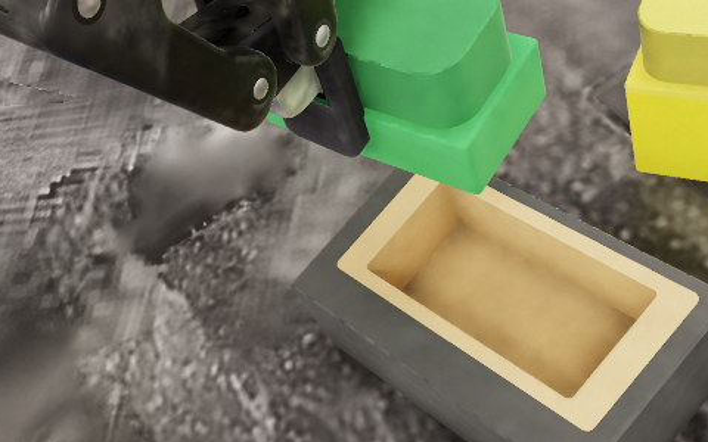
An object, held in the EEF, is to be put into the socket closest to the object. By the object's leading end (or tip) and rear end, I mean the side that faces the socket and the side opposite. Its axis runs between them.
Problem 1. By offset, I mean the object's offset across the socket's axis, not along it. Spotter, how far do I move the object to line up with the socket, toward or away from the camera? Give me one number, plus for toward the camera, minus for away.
+39.7 mm

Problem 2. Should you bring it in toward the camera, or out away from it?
In toward the camera

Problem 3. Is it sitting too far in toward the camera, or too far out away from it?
Too far out away from it

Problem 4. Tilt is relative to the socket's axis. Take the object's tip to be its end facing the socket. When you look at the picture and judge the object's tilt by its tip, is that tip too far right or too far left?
The tip is too far left.

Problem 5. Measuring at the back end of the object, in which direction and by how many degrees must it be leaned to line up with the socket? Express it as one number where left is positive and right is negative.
+2°

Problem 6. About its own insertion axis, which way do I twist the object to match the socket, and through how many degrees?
Clockwise, through 9 degrees.

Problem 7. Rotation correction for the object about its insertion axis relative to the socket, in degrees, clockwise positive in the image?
+9

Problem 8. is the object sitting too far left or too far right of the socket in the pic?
too far left

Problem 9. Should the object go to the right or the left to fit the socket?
It should go to the right.

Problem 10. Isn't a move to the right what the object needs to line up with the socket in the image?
Yes
